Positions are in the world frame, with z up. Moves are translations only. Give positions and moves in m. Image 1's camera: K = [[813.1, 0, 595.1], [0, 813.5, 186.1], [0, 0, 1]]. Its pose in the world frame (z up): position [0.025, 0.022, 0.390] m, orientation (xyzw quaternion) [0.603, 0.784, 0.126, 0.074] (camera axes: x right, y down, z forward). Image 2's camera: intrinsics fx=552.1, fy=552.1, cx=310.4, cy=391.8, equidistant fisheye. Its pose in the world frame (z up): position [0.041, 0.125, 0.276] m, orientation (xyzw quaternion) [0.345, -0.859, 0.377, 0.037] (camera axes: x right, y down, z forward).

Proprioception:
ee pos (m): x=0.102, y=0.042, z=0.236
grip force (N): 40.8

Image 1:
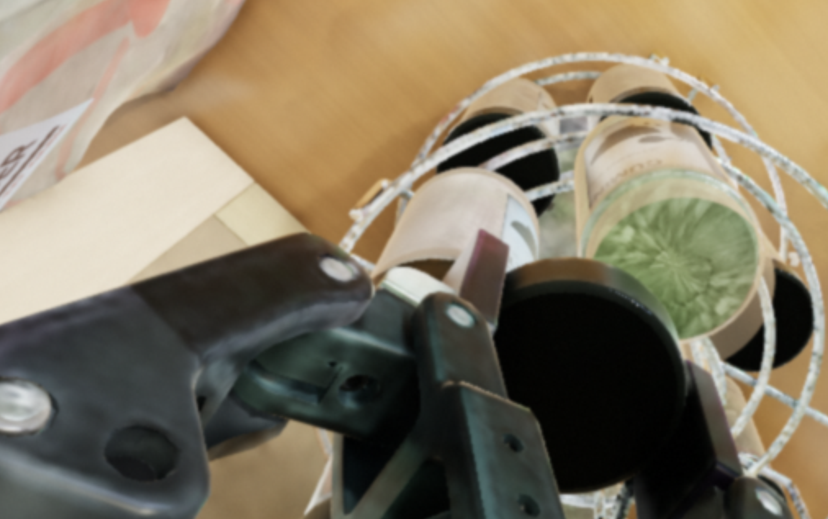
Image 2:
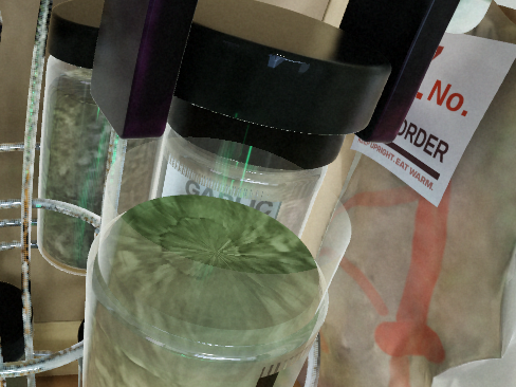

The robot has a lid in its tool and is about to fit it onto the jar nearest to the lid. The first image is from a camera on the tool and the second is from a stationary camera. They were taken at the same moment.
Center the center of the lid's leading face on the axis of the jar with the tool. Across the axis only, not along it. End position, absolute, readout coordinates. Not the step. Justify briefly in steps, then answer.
Now at x=0.102, y=0.042, z=0.236
Move by x=-0.017, y=0.020, z=0.000
x: 0.102 - 0.017 = 0.085
y: 0.042 + 0.020 = 0.062
z: 0.236 + 0.000 = 0.236
=> x=0.085, y=0.062, z=0.236
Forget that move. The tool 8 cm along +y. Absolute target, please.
x=0.102, y=0.122, z=0.236
